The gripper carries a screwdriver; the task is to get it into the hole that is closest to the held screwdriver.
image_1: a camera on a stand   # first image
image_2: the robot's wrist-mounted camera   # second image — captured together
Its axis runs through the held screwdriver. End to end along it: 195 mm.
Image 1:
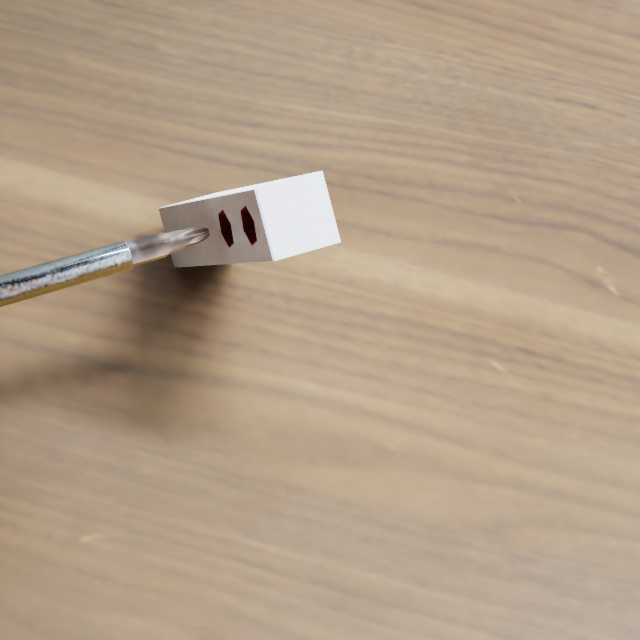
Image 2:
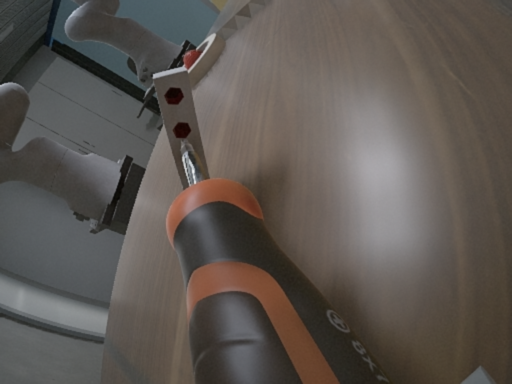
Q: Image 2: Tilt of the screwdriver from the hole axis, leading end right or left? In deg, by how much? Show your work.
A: Leading end at [184, 140]
50 mm back along its center line: [199, 183]
If it were straight, that would be at [198, 185]
The difference has a component of 1.3 px right
At about 2.36 px/mm, that's 1.3 / 2.36 = 0.6 mm
Its back end leans asin(0.6 / 50) = 1° that way, so its leading end points left
Answer: 1 degree left

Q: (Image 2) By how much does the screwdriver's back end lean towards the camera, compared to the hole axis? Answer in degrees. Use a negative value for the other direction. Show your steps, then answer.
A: Leading end at [184, 140]
50 mm back along its center line: [199, 183]
If it were straight, that would be at [198, 185]
The difference has a component of 2.2 px towards the camera
At about 1.97 px/mm, that's 2.2 / 1.97 = 1.1 mm
Its back end leans asin(1.1 / 50) = 1° that way, so its leading end points away from the camera
Answer: 1

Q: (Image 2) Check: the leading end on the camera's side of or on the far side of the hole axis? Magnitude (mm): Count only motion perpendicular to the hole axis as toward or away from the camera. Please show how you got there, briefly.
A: Image 2: leading end at [184, 140], hole at [182, 130]
Image 1: leading end at [208, 231], hole at [226, 228]
Let g be the gap along the axis, d the offset away from image 2's camera, and s the offset to the right in image 2
s ≈ -0.7 mm
In image 2 it looks 6.4 mm out along the axis: 0.36 g + 0.93 d + 0.01 s = 6.4
In image 1 it looks 5.1 mm out along the axis: 0.96 g + 0.28 d - 0.01 s = 5.1
Solving: g = 3.7 mm, d = 5.5 mm
Answer: 5.5 mm to the far side
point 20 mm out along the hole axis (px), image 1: [159, 247]
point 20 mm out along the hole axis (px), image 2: [186, 143]
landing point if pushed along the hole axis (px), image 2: [183, 138]
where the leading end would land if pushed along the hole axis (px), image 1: [220, 228]

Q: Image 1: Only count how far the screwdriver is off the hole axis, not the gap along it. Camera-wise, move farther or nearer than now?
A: Nearer
